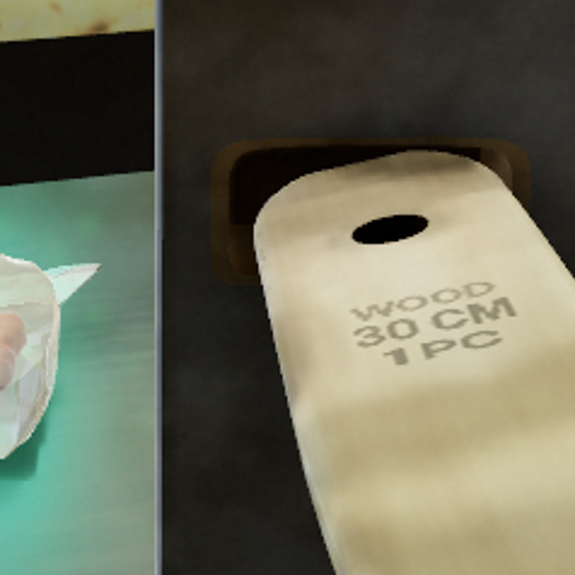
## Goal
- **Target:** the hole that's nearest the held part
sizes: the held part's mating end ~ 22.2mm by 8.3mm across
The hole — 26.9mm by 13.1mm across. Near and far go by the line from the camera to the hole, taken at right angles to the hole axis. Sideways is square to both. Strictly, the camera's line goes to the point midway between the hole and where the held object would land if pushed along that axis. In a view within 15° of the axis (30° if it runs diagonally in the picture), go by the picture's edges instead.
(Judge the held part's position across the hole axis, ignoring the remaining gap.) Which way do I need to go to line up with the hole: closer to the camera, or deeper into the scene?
Deeper into the scene.
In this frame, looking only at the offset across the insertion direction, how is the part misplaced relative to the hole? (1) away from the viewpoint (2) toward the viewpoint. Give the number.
2
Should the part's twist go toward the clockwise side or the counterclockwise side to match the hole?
clockwise
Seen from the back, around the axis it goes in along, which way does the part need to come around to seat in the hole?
Clockwise
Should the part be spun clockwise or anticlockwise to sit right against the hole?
clockwise
